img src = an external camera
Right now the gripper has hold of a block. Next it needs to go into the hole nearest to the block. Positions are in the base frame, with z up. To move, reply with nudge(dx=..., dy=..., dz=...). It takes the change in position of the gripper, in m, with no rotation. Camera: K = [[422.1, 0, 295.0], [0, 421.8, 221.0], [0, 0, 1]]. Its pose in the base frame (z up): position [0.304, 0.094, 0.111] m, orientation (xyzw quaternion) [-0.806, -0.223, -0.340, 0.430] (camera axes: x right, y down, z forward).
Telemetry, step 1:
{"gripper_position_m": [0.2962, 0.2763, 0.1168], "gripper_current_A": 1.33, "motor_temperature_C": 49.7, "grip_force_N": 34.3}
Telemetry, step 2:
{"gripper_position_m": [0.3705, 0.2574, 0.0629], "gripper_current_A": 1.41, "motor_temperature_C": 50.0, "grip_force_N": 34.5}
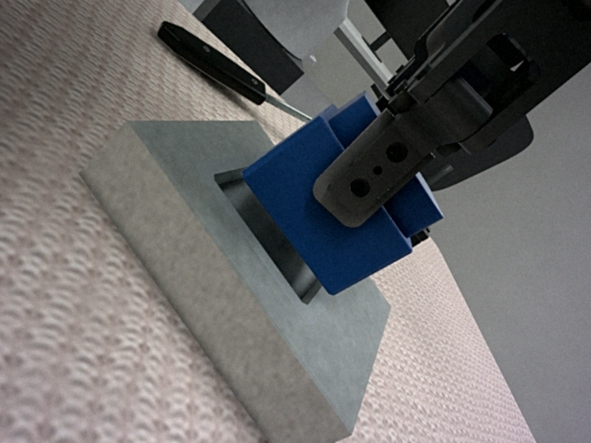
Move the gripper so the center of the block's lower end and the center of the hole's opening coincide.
nudge(dx=-0.0004, dy=-0.0004, dz=-0.0073)
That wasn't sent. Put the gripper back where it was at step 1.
nudge(dx=-0.0743, dy=0.0189, dz=0.0539)
